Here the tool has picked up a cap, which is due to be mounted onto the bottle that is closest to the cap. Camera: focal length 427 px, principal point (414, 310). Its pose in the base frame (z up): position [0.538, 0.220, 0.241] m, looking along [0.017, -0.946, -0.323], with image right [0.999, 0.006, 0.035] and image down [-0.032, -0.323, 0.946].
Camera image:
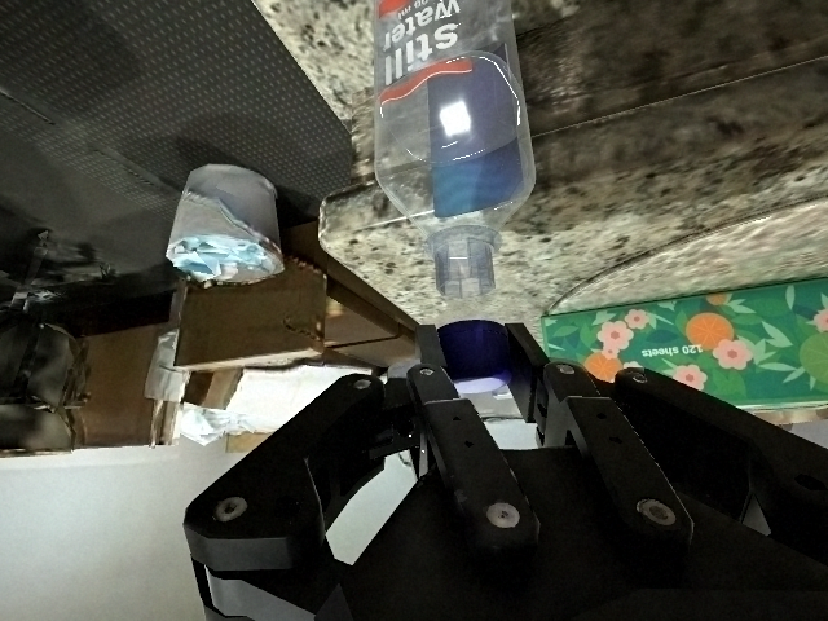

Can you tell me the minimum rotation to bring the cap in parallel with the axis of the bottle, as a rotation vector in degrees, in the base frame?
[6, 1, 0]

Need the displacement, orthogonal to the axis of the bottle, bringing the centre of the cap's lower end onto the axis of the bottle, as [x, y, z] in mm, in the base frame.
[-0.2, 1.8, 0.0]

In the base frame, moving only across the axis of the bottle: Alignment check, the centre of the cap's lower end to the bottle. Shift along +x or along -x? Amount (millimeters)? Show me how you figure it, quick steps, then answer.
Move right ≈ 0.1 mm, along [0.99, 0.15, 0.00]
Move to the far side ≈ -1.8 mm, along [0.15, -0.99, 0.00]
x: 0.1 × 0.99 + -1.8 × 0.15 = -0.2 mm
Answer: -x, 0.2 mm

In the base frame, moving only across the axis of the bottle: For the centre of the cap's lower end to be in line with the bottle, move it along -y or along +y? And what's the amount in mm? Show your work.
Move right ≈ 0.1 mm, along [0.99, 0.15, 0.00]
Move to the far side ≈ -1.8 mm, along [0.15, -0.99, 0.00]
y: 0.1 × 0.15 + -1.8 × -0.99 = 1.8 mm
Answer: +y, 1.8 mm

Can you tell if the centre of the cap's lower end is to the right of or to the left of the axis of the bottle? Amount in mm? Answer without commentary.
left, 0.1 mm

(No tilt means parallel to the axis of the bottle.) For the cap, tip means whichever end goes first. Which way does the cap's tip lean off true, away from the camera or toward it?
Away

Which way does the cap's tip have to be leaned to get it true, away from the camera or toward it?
Toward

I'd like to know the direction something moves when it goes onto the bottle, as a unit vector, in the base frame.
[0.00, 0.00, -1.00]

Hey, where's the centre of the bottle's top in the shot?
(466, 288)

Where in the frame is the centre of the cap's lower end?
(469, 334)

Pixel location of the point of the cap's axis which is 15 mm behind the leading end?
(472, 371)

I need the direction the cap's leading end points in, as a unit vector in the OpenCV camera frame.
[-0.03, -0.91, 0.42]

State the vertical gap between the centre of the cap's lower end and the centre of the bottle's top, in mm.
18.7 mm

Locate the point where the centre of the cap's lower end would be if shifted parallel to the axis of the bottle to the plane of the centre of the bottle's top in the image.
(465, 290)

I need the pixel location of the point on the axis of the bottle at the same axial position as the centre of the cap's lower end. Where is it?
(469, 333)

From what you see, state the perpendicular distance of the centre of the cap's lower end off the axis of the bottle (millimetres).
1.8 mm
